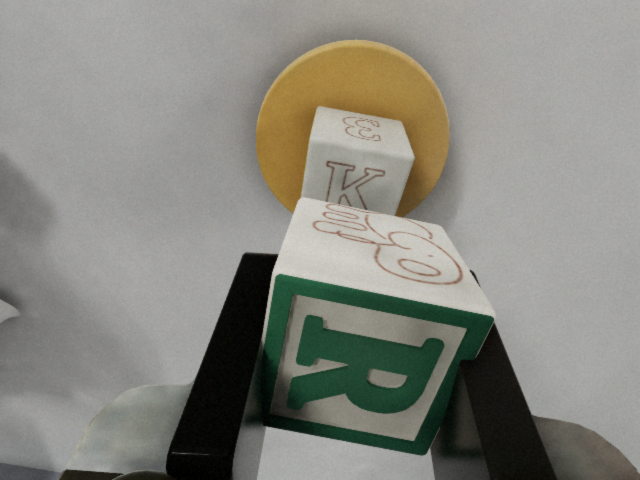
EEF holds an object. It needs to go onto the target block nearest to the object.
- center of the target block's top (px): x=351, y=193
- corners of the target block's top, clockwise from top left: x=309, y=136, x=416, y=156, x=387, y=241, x=295, y=225
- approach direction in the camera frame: [0.06, -0.60, 0.80]
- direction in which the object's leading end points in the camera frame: [0.06, -0.43, 0.90]
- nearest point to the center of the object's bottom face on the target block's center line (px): x=352, y=272
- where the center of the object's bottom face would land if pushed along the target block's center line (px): x=352, y=193

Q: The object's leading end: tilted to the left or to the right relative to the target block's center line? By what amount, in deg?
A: left, 0.8°

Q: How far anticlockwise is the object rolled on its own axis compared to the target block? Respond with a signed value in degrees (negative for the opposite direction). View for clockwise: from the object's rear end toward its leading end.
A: -1.1

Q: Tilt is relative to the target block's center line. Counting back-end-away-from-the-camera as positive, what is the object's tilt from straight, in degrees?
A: -11.6 degrees

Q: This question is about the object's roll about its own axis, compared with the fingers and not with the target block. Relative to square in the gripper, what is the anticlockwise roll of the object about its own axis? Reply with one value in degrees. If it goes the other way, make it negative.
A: -8.1
